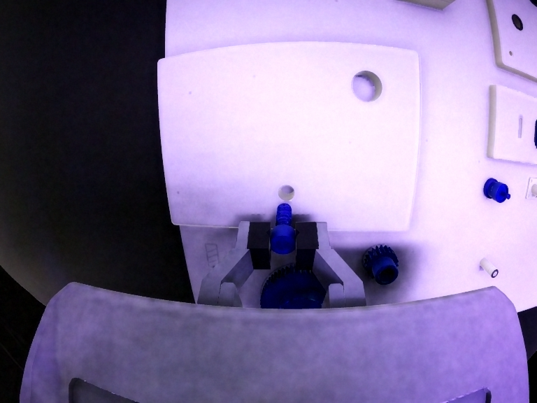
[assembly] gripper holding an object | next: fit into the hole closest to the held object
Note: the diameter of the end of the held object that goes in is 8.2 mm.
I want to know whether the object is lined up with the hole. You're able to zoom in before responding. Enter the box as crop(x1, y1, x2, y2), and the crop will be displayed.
crop(250, 160, 350, 260)
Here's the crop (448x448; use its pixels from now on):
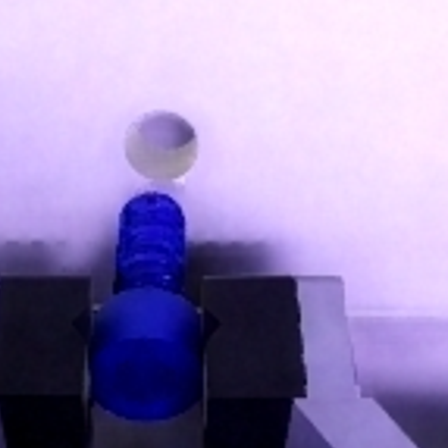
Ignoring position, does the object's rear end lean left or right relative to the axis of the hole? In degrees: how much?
Right, 6°
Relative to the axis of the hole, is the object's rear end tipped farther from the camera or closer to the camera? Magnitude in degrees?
Farther, 16°
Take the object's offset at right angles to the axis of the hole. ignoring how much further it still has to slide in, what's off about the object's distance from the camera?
it's too far
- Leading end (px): (152, 218)
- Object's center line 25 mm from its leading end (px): (148, 358)
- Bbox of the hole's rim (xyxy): [125, 111, 197, 181]
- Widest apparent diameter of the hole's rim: 72 px
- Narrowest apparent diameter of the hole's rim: 69 px
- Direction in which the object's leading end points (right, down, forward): [0.07, -0.58, 0.81]
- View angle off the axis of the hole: 17°
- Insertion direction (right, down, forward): [0.13, -0.32, 0.94]
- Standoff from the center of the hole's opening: 2.1 mm
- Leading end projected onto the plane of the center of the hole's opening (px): (154, 213)
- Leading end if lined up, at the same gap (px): (160, 151)
